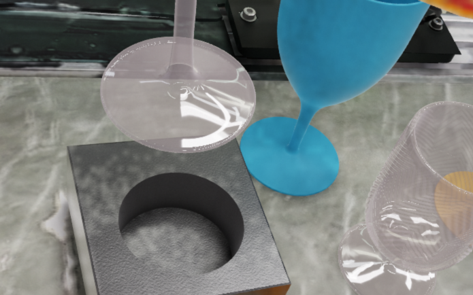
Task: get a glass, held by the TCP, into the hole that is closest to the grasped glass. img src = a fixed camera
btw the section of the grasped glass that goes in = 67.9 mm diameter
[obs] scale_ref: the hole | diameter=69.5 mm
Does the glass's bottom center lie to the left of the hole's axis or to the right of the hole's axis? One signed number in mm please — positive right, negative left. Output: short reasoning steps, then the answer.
Bottom at [179, 94], hole at [182, 221]
Gap along the axis ≈ 91.6 mm
Pushed straight in, it lands at [157, 213]
Its miss has a component of 26.0 px left
Scale that way ≈ 1.83 px/mm
Offset = 26.0 / 1.83 = 14.2 mm
Answer: -14.2

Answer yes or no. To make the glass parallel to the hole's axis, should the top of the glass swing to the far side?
Yes

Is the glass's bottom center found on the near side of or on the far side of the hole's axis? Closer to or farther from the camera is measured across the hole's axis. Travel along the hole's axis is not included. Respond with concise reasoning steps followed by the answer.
Bottom at [179, 94], hole at [182, 221]
Gap along the axis ≈ 91.6 mm
Pushed straight in, it lands at [157, 213]
Its miss has a component of 2.7 px to the far side
Scale that way ≈ 1.46 px/mm
Offset = 2.7 / 1.46 = 1.8 mm
Answer: Far side

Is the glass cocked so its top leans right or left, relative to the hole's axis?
Left
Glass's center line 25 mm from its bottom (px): [182, 51]
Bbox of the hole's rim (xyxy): [118, 172, 244, 275]
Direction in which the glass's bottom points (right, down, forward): [-0.17, 0.54, 0.82]
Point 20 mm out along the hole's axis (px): [187, 200]
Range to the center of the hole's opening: 36.7 cm
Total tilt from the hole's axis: 5 deg
